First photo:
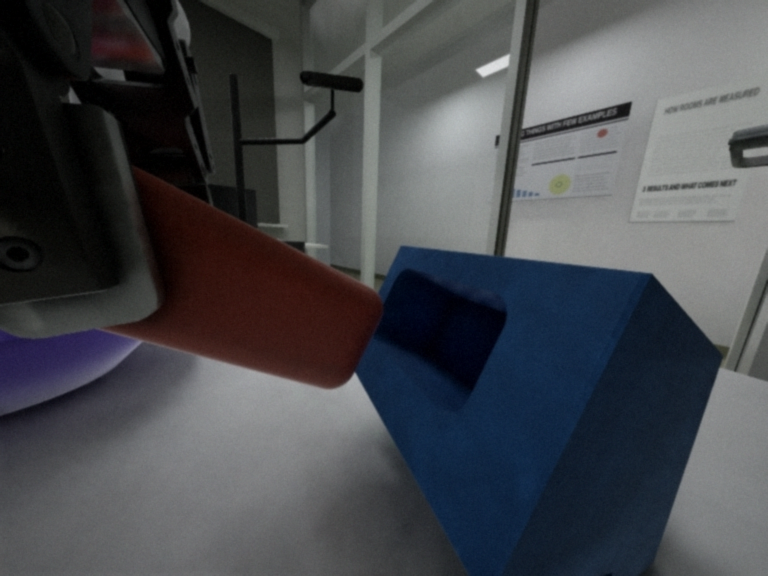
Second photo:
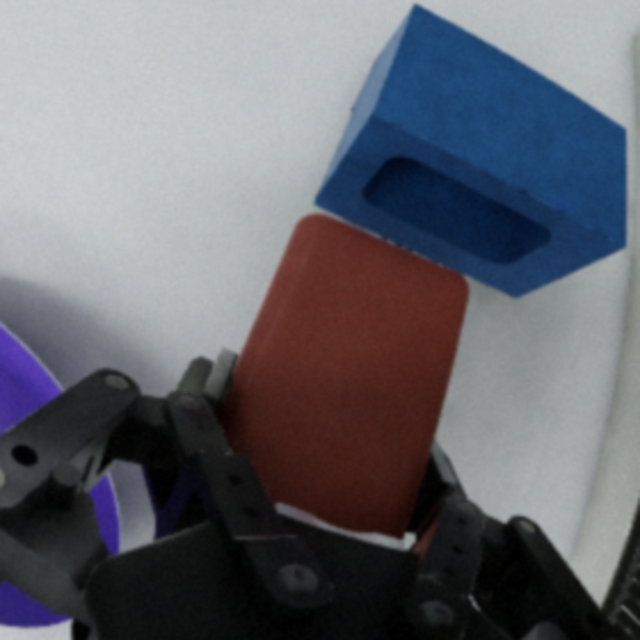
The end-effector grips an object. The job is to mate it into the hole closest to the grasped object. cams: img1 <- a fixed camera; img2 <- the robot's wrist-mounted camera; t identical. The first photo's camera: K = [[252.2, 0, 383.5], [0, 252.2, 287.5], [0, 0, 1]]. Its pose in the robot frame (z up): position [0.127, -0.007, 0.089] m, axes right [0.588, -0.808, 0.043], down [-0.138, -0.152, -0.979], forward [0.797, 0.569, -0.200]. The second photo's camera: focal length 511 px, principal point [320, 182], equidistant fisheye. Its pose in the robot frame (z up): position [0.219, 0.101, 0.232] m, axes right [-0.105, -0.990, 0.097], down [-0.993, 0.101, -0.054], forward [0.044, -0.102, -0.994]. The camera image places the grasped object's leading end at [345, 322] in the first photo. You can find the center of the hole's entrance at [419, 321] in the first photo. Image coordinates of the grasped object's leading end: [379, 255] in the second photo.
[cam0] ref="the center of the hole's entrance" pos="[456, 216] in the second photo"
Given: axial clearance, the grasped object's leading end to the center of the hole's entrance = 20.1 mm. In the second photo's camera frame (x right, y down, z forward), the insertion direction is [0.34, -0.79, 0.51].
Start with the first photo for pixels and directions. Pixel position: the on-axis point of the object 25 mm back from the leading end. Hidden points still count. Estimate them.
[288, 298]
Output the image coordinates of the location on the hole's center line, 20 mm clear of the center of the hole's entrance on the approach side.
[376, 303]
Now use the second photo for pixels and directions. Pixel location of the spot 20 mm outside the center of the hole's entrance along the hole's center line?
[444, 264]
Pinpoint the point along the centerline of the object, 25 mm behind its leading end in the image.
[359, 318]
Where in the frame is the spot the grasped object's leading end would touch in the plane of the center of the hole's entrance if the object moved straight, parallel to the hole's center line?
[394, 209]
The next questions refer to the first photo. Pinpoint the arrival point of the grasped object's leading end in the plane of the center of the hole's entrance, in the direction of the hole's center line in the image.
[384, 336]
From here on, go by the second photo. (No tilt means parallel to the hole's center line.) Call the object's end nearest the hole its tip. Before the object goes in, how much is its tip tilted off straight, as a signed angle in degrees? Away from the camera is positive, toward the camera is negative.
+2°
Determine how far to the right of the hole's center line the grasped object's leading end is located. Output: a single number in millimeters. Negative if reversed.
-22.6
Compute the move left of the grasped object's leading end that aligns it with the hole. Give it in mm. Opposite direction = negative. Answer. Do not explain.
-22.6
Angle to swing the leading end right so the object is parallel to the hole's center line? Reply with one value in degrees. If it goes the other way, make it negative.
1
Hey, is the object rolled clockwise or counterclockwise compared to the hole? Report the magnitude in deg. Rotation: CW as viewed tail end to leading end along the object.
2° counterclockwise
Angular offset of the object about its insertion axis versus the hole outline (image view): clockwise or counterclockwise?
counterclockwise
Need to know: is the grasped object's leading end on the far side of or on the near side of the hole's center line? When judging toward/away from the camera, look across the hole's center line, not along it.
Far side
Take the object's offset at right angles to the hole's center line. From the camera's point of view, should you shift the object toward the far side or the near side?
The near side
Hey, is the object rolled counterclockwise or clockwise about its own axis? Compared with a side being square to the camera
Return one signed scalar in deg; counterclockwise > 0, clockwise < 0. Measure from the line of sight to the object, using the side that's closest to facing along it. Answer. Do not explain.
-13
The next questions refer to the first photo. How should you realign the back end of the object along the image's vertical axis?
Tilt it down
